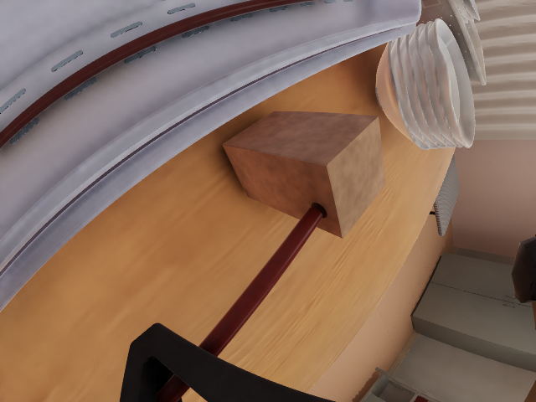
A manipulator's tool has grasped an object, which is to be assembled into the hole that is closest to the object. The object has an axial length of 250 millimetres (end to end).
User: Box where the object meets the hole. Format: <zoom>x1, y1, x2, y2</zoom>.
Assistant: <zoom>250, 180, 350, 280</zoom>
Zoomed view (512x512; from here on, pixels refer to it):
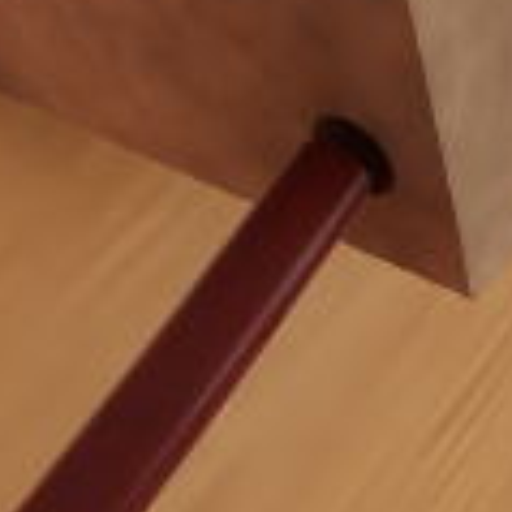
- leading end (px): (333, 171)
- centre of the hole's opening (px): (352, 155)
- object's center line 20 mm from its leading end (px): (189, 369)
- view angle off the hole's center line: 60°
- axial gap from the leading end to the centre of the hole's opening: 2.4 mm
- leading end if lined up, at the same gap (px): (333, 175)
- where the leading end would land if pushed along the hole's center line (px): (352, 152)
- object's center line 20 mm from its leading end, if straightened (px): (153, 354)

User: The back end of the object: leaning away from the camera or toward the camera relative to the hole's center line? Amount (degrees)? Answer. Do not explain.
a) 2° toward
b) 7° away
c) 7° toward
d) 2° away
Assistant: c

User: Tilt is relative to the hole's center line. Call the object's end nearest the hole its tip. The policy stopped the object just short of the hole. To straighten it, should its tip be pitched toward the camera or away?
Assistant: Its tip should be pitched toward the camera.

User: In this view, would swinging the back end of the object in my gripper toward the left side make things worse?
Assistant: No

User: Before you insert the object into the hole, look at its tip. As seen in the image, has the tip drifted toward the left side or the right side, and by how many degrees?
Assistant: The left side, 7 degrees

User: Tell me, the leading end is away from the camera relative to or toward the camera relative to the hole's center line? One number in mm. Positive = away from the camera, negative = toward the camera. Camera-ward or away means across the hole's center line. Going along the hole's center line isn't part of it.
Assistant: -0.4
